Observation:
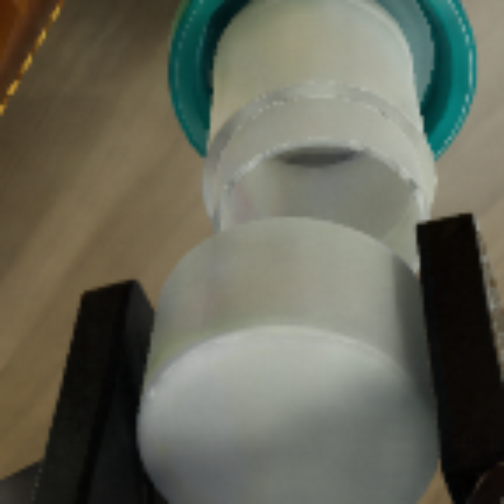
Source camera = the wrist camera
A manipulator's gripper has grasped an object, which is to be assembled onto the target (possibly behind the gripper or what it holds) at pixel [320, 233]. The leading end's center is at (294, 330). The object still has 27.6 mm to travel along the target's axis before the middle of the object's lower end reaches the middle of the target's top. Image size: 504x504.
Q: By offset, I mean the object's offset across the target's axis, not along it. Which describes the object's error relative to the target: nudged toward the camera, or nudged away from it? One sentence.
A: It's nudged toward the camera.

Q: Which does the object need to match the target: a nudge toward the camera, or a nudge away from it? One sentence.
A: It needs a nudge away from the camera.

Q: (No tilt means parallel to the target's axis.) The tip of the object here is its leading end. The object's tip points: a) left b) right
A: b

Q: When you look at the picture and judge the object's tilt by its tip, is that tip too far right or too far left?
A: The tip is too far right.

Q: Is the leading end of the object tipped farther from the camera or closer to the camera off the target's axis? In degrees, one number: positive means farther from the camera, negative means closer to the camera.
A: -2
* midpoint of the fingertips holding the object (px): (298, 304)
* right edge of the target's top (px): (431, 231)
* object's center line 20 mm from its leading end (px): (287, 453)
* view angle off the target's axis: 34 degrees
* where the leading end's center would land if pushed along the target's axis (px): (293, 201)
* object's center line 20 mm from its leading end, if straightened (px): (295, 449)
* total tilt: 3 degrees
